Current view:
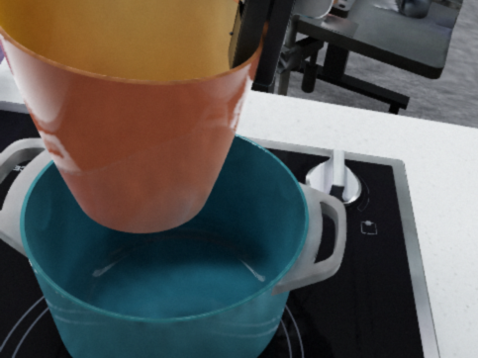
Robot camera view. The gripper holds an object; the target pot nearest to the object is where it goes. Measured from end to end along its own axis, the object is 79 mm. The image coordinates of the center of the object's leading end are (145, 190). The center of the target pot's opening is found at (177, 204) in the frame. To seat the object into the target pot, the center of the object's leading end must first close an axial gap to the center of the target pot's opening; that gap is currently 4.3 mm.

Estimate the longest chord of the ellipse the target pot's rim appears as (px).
280
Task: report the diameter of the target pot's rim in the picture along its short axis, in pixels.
193
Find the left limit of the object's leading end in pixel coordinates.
(76, 191)
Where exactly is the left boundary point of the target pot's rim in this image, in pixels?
(24, 210)
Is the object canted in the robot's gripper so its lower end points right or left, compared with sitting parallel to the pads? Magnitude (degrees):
7.3° right
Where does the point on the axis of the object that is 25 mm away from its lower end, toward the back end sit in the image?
(143, 144)
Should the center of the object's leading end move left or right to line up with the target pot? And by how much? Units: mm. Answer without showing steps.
13 mm right
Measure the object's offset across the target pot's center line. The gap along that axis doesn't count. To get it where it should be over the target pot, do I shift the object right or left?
right
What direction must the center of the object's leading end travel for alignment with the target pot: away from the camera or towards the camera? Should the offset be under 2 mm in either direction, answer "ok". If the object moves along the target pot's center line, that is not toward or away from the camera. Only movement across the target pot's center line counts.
towards
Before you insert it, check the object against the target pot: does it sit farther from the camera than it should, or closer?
Farther
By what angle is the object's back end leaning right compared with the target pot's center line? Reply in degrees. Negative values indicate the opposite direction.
1.3
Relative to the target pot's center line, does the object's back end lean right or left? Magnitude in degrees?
1.3° right
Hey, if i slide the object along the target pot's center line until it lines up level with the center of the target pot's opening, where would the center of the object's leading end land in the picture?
(145, 197)
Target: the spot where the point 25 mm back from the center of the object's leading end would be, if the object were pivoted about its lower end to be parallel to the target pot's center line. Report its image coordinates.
(141, 145)
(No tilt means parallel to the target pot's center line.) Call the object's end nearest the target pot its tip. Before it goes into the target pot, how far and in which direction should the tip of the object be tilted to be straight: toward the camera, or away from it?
1.7° away from the camera
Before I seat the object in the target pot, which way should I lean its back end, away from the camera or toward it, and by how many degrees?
Toward the camera, by 1.7 degrees.
